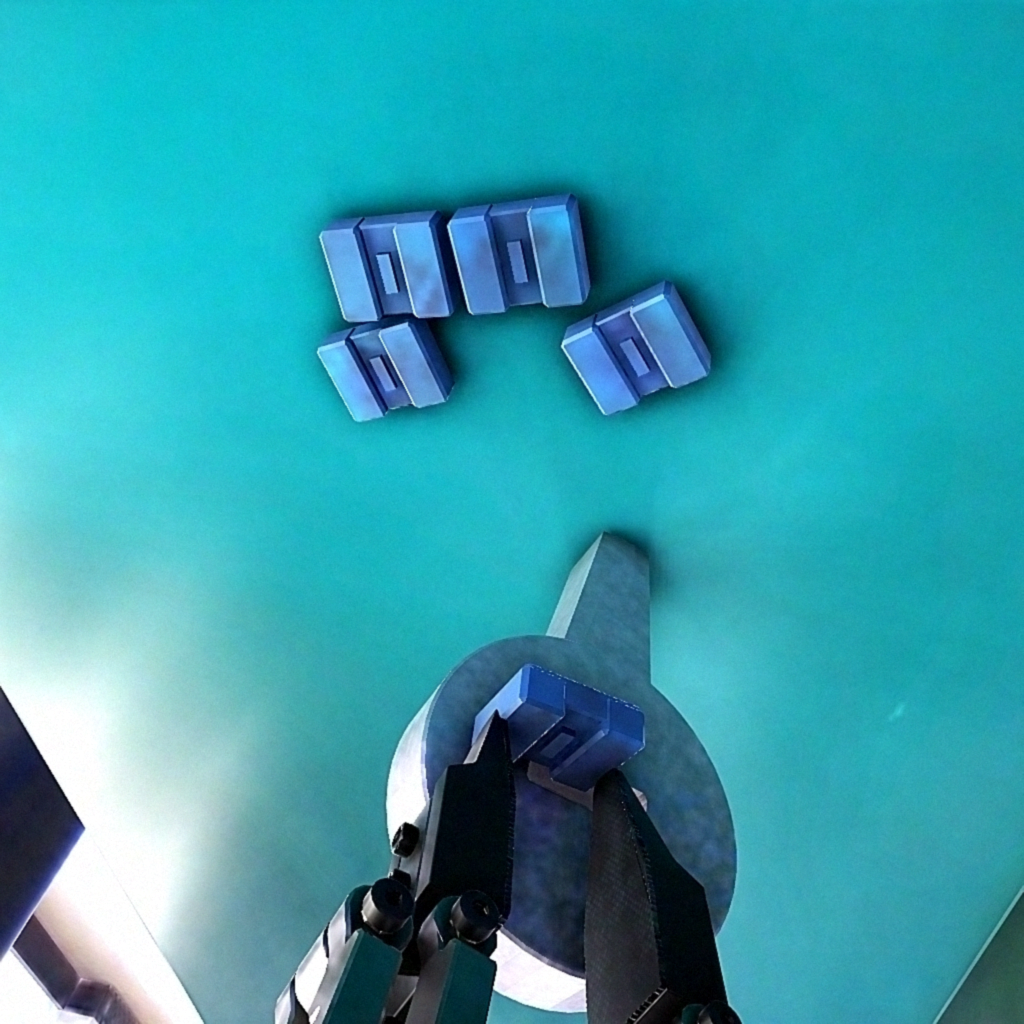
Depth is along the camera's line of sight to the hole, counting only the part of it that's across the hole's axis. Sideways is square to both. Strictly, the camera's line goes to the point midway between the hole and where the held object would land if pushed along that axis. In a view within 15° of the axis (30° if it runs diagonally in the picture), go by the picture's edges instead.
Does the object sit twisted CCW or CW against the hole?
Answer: It sits twisted 7.3° CCW.
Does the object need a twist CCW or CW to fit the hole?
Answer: It needs a 7.3° twist CW.
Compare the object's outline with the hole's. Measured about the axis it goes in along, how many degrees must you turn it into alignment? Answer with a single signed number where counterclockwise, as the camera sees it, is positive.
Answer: -7.3 degrees
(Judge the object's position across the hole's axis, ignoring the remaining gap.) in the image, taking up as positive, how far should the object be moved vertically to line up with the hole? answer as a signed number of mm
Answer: -13.8 mm
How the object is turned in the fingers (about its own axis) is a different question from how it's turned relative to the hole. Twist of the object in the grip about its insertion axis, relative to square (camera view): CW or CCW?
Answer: CCW
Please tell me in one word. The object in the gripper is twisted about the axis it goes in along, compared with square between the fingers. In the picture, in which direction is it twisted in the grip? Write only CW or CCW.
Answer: CCW
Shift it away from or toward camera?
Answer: Away
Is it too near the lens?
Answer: Yes
